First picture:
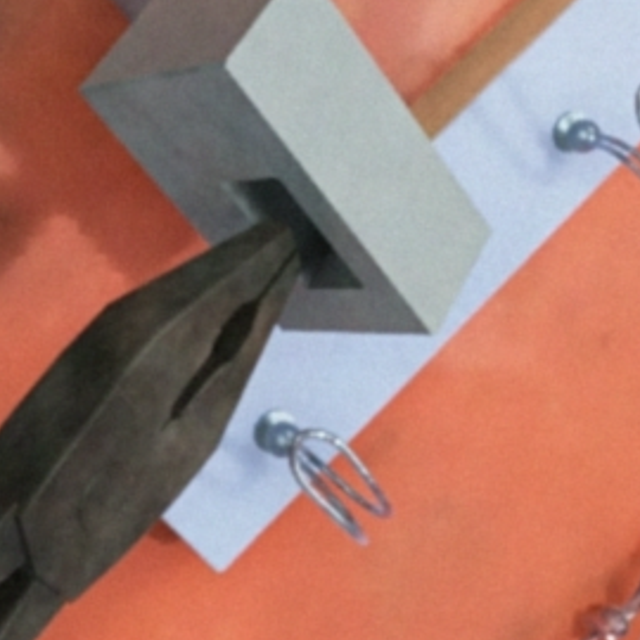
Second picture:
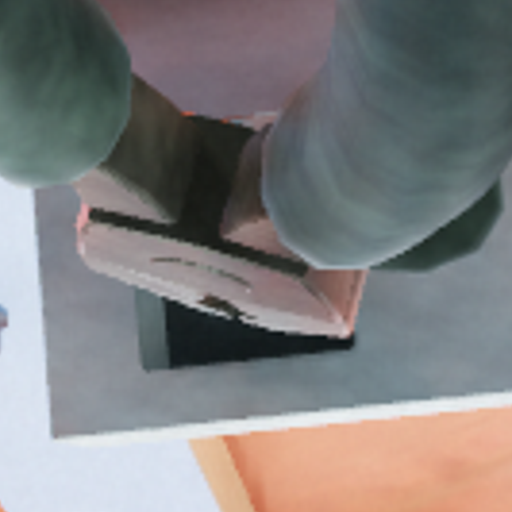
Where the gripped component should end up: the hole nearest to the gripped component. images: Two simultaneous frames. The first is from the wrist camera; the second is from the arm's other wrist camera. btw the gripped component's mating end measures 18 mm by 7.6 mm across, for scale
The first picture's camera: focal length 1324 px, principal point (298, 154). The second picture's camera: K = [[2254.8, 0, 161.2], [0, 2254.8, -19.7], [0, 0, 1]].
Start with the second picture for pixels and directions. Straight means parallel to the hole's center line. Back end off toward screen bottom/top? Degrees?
Toward screen top, 4°
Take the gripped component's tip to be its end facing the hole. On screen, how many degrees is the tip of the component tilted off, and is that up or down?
4°, down
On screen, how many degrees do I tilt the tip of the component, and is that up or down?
4°, up
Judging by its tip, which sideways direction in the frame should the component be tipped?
Right
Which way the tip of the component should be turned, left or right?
It should be turned to the right.
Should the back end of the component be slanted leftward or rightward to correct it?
It should be slanted leftward.
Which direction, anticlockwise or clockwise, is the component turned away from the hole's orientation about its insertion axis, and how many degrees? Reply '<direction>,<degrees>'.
clockwise,21
